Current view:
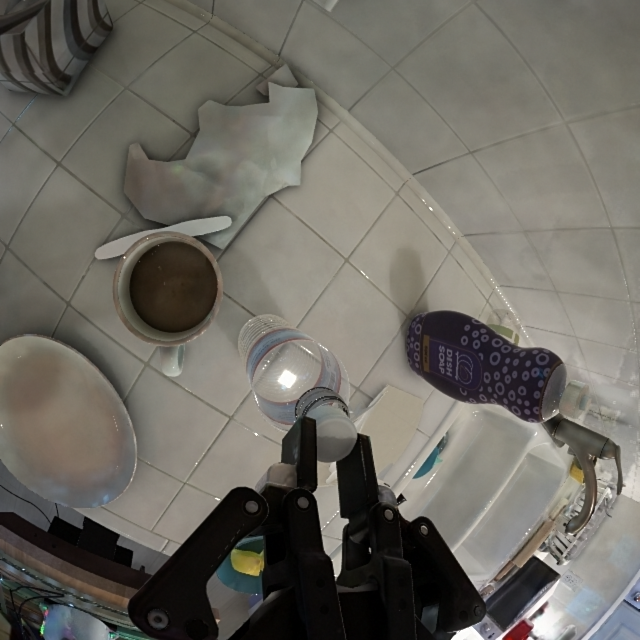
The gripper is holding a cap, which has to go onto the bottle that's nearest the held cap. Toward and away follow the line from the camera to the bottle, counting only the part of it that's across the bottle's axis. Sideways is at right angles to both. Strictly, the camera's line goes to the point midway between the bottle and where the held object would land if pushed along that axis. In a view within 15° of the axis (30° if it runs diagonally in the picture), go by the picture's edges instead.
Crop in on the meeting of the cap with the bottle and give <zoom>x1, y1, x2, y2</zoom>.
<zoom>280, 370, 380, 470</zoom>
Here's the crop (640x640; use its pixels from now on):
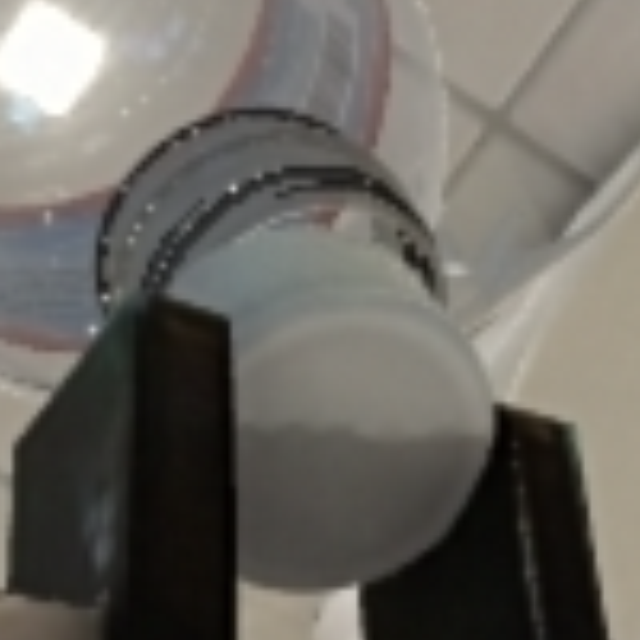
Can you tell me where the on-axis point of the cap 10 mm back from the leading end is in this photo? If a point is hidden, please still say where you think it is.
(325, 436)
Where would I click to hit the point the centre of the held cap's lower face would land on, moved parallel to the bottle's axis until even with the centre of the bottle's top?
(272, 360)
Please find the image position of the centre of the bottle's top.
(313, 336)
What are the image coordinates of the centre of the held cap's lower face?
(286, 378)
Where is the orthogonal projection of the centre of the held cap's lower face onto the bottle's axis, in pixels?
(327, 353)
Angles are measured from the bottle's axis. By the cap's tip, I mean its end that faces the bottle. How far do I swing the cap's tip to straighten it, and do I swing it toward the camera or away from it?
4°, toward the camera
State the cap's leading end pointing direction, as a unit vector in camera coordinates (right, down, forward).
[-0.27, -0.11, 0.96]
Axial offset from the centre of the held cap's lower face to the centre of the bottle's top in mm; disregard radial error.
3 mm
